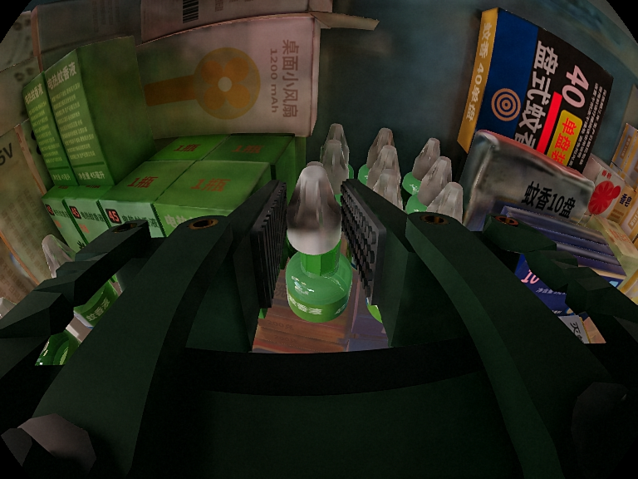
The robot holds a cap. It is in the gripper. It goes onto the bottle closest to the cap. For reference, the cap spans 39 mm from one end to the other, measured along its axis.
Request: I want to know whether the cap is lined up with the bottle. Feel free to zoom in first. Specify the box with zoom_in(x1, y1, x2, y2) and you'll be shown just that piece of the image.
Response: zoom_in(240, 140, 390, 290)
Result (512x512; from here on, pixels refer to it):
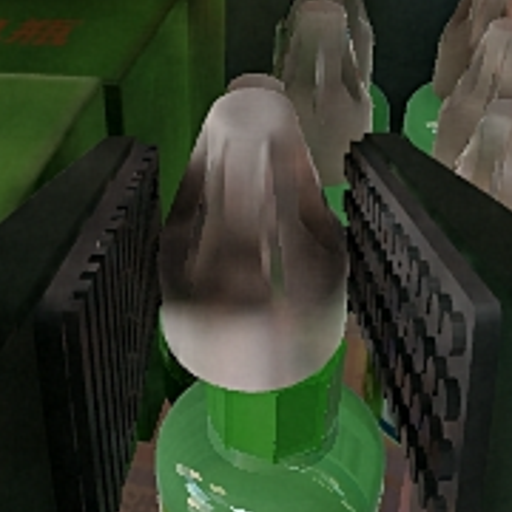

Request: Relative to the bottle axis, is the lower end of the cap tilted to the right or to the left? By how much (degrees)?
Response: right, 0.9°

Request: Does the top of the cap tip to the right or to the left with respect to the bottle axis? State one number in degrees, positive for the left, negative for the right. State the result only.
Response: 0.9

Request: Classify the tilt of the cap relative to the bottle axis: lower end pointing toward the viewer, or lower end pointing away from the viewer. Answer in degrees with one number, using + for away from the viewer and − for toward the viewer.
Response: 10.2

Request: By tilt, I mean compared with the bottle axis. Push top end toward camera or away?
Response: away
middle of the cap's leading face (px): [253, 317]
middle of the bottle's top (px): [276, 342]
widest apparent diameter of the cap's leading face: 182 px
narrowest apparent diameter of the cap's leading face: 143 px
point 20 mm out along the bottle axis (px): [281, 237]
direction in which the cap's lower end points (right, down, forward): [-0.01, 0.60, 0.80]
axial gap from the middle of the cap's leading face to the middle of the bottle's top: 5 mm
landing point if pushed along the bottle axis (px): [253, 342]
